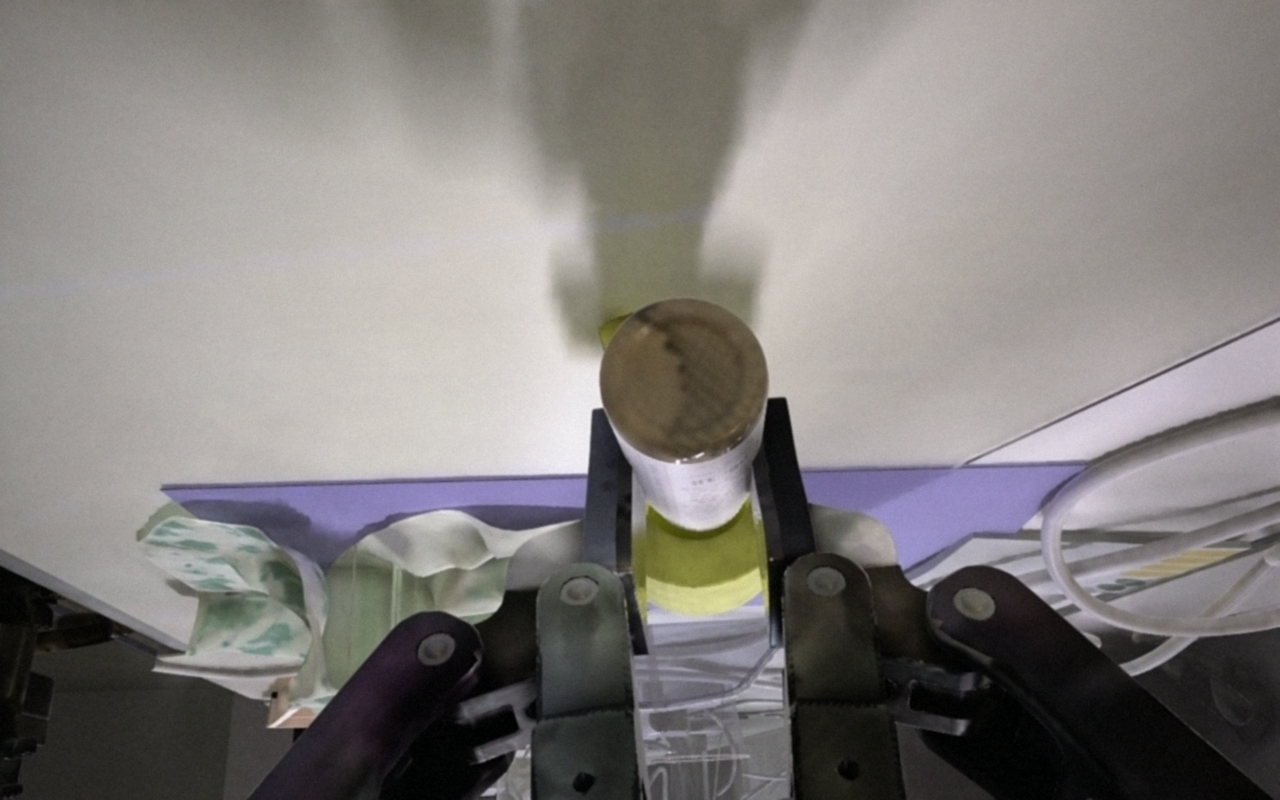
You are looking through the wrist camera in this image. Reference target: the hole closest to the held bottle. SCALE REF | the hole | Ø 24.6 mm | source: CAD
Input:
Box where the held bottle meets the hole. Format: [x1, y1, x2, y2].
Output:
[420, 260, 780, 620]
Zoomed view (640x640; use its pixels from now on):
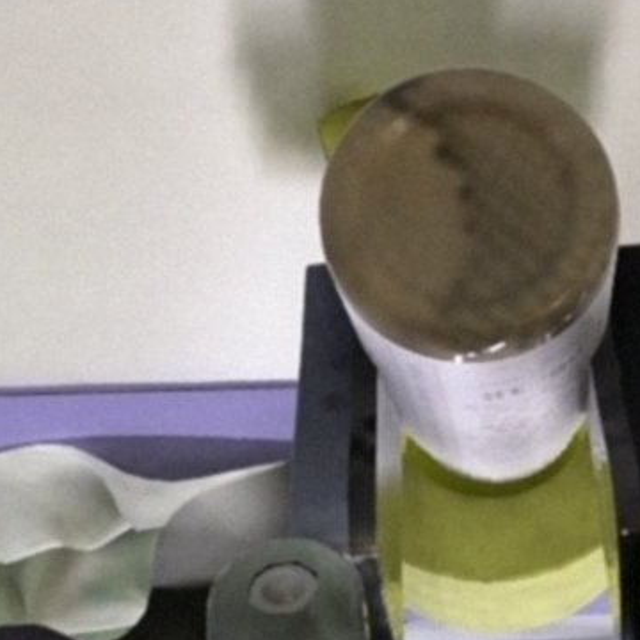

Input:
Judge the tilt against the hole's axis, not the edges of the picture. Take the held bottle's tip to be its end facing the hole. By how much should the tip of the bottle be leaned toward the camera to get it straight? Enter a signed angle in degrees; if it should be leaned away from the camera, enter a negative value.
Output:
5°

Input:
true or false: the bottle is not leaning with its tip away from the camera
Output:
false

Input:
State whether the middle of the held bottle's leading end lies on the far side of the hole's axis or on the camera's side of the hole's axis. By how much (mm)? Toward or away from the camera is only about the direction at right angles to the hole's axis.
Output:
camera's side, 0.3 mm

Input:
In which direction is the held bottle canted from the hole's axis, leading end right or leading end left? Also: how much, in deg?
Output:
right, 1 degree

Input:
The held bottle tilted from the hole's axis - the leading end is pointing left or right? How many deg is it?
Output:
right, 1 degree

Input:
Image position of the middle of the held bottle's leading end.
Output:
(494, 395)

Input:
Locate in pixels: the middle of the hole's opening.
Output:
(488, 396)

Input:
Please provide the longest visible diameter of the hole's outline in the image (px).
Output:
206 px

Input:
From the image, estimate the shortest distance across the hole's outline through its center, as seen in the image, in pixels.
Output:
198 px

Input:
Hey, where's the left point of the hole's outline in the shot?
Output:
(385, 402)

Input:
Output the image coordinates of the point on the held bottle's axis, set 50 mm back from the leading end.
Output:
(480, 284)

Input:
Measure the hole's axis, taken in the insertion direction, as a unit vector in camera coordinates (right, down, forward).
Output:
[0.07, 0.36, 0.93]

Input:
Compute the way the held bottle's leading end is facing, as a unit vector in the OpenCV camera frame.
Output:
[0.08, 0.28, 0.96]

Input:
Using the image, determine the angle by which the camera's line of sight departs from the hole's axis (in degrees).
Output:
17 degrees

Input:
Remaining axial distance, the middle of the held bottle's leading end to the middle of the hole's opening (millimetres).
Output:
1.2 mm

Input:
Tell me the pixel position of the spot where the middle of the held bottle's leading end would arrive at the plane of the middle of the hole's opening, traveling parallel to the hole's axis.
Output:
(494, 398)
